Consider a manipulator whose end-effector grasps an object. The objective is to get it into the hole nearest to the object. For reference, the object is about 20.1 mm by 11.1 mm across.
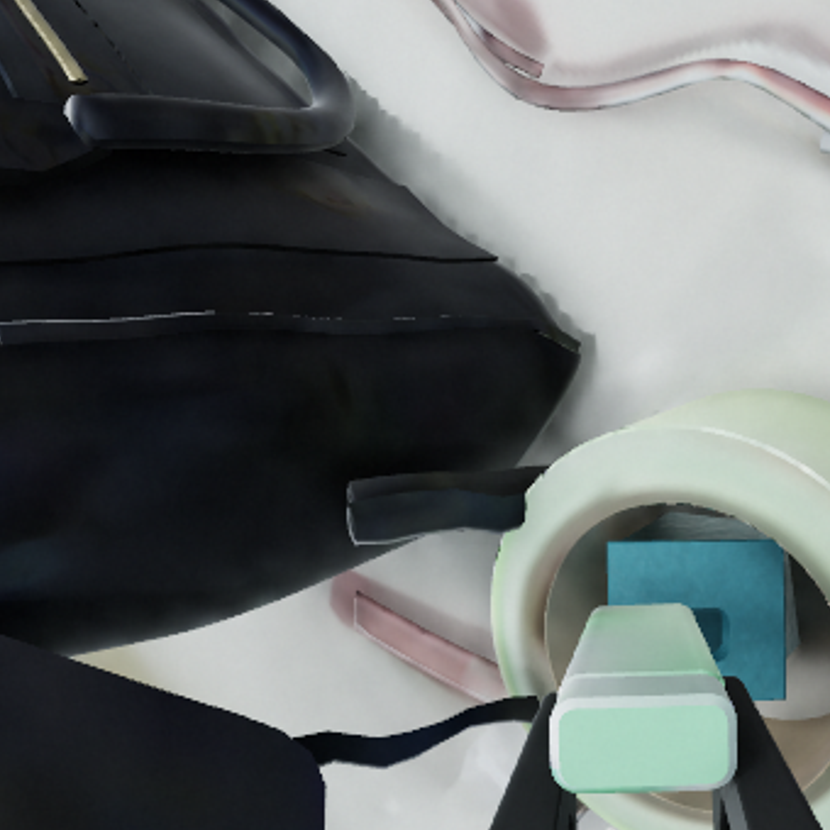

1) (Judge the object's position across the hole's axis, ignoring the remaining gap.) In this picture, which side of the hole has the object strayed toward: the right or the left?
It has strayed toward the left.

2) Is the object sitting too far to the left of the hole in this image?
Yes

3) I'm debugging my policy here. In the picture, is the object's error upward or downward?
Upward

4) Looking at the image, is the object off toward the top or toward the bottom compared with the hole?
It's off toward the top of the image.

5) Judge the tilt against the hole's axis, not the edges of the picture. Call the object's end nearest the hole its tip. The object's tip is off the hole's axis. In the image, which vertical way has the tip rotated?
Up

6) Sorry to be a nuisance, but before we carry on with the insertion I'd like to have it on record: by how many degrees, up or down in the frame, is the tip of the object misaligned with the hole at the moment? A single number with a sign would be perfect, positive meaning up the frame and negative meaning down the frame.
+4°
